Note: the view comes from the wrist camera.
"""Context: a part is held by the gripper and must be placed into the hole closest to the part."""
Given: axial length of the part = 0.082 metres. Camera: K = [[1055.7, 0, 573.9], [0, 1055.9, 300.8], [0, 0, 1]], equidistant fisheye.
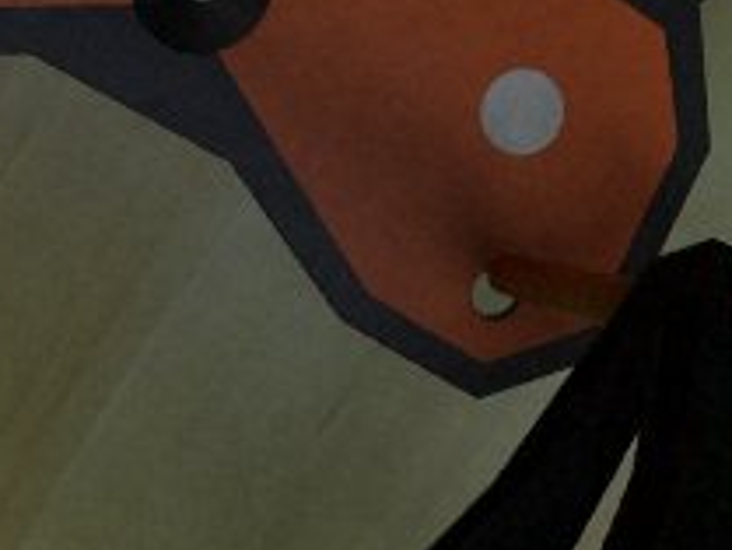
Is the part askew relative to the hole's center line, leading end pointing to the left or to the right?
left
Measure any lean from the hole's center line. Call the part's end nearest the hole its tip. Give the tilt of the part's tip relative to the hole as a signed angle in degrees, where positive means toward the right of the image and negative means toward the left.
-6°
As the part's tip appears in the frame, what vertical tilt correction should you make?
Tip tilted up
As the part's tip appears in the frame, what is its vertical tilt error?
Tip tilted down
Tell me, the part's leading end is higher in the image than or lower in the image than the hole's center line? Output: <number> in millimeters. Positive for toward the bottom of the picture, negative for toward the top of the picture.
-5.2
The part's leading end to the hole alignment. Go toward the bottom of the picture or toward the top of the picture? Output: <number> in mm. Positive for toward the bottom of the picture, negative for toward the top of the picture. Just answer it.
+5.2
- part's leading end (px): [504, 272]
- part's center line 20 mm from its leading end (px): [549, 284]
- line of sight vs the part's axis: 23 degrees
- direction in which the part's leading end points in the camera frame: [-0.44, -0.13, 0.89]
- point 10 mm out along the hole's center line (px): [511, 309]
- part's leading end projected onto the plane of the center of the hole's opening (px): [498, 267]
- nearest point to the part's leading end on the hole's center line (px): [501, 299]
